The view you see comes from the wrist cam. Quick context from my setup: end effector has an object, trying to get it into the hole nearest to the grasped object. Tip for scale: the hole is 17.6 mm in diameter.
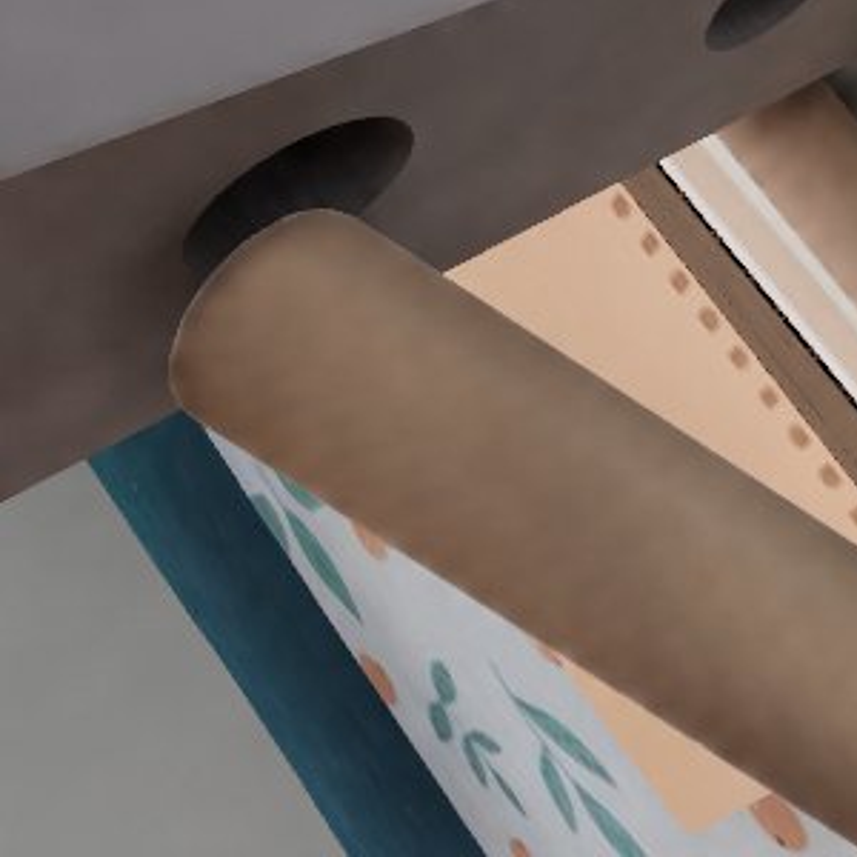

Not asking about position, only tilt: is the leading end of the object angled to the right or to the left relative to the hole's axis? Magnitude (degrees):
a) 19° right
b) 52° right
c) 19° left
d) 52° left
c
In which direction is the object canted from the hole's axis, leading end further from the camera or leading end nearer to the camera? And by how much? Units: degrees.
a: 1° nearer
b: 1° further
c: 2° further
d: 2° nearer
d
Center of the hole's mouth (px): (303, 197)
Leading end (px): (224, 280)
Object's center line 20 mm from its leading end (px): (469, 439)
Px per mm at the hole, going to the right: 14.9
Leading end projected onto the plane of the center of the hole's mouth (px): (202, 250)
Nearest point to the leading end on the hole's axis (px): (325, 226)
